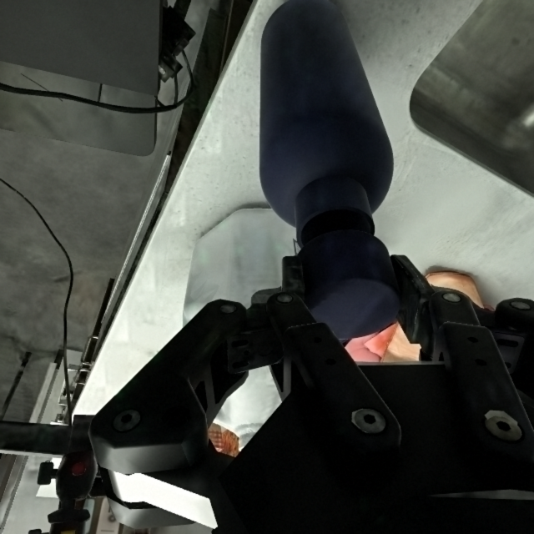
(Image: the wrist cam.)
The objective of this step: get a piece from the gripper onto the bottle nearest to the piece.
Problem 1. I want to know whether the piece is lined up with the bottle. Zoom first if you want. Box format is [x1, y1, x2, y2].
[250, 150, 450, 350]
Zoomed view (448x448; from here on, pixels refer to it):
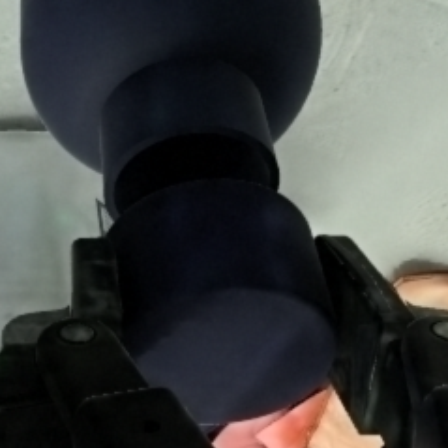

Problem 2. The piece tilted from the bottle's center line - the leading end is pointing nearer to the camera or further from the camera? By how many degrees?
4° further

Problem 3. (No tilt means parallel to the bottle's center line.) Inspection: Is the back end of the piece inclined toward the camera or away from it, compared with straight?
The back end is inclined 4° toward the camera.

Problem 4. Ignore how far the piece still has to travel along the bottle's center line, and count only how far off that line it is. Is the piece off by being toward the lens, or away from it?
Away from the lens, 4.0 mm.

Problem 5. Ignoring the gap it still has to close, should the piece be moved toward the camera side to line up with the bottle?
Yes

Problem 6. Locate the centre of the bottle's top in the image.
(190, 190)

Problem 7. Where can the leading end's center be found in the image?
(203, 254)

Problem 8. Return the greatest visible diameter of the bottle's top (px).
177

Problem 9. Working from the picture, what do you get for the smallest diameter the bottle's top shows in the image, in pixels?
118

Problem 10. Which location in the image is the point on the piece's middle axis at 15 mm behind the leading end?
(212, 311)

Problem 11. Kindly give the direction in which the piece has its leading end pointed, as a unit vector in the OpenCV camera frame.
[0.01, -0.74, 0.68]

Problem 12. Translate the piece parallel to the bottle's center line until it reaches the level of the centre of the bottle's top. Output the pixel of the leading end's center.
(195, 202)

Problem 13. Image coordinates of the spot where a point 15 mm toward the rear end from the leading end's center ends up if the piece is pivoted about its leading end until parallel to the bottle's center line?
(213, 314)
